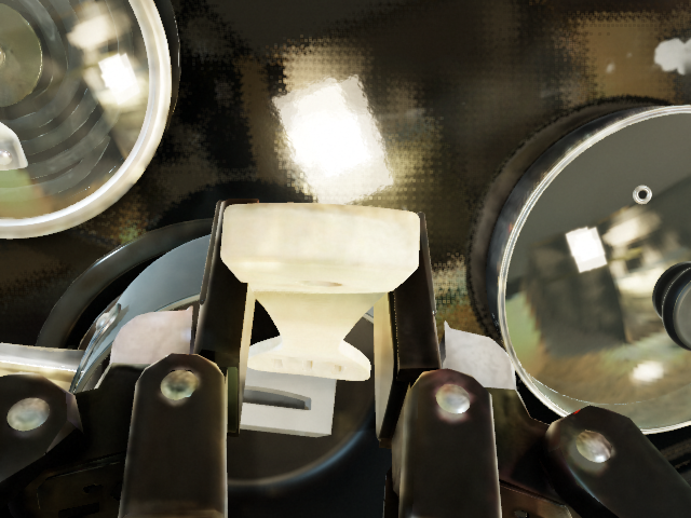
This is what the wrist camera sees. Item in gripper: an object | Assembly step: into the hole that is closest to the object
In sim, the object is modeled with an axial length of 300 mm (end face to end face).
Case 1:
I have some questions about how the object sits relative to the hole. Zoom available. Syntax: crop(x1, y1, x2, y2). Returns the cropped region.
crop(130, 138, 510, 518)
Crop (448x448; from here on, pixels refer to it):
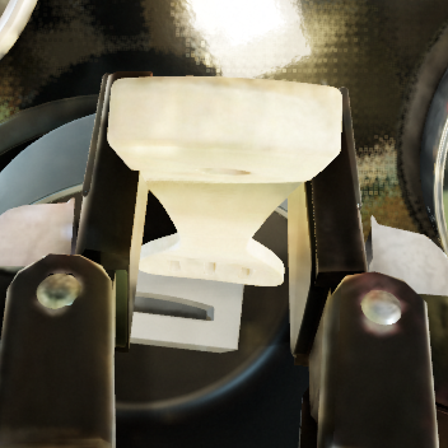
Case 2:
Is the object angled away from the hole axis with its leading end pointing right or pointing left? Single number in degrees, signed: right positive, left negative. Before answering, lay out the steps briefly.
Leading end at x=208, y=273
50 mm back along its center line: x=209, y=265
If it were straight, that would be at x=229, y=258
The difference has a component of 19.3 px left
At about 2.57 px/mm, that's 19.3 / 2.57 = 7.5 mm
Its tail end leans asin(7.5 / 50) = 9° that way, so its leading end points right
Final answer: 9
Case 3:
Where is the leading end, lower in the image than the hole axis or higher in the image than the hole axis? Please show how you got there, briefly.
Leading end at x=208, y=273, hole at x=152, y=303
Gap along the axis ≈ 3.2 mm
Pushed straight in, it lands at x=207, y=274
Its miss has a component of 30.2 px up in the image
Scale that way ≈ 2.31 px/mm
Offset = 30.2 / 2.31 = 13.1 mm
Final answer: Higher
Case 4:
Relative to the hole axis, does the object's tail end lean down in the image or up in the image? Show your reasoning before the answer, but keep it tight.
Leading end at x=208, y=273
50 mm back along its center line: x=209, y=265
If it were straight, that would be at x=229, y=258
The difference has a component of 6.6 px down in the image
At about 2.61 px/mm, that's 6.6 / 2.61 = 2.5 mm
Its tail end leans asin(2.5 / 50) = 3° that way, so its leading end points up in the image
Final answer: Down
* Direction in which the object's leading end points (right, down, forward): [-0.06, 0.21, 0.98]
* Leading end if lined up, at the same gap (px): x=153, y=303
